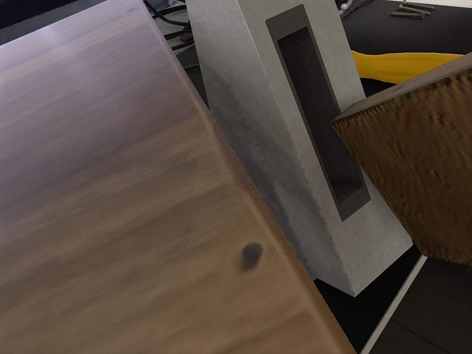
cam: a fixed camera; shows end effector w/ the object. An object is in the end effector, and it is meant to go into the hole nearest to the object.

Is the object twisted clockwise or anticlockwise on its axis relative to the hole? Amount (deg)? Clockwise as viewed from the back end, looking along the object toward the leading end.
Anticlockwise, 8°
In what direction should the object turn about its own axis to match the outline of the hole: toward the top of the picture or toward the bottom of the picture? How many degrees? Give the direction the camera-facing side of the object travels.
Up, 8°
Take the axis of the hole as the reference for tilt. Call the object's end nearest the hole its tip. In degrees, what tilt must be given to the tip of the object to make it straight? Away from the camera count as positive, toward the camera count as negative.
-13°
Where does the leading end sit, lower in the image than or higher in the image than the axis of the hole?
Lower
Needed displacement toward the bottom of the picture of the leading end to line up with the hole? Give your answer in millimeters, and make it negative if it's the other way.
-22.3
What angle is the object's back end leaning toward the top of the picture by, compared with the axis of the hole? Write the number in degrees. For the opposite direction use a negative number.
8
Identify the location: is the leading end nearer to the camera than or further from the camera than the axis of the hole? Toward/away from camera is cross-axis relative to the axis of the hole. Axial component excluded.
Further
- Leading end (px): (388, 181)
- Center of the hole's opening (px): (323, 119)
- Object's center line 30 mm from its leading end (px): (451, 177)
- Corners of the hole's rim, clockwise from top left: (276, 40), (307, 25), (363, 186), (338, 204)
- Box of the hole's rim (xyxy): [276, 25, 363, 204]
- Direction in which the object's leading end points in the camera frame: [-0.25, 0.05, 0.97]
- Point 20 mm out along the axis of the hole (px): (364, 117)
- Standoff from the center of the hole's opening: 10.3 mm
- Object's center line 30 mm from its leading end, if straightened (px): (466, 191)
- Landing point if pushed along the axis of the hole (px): (368, 178)
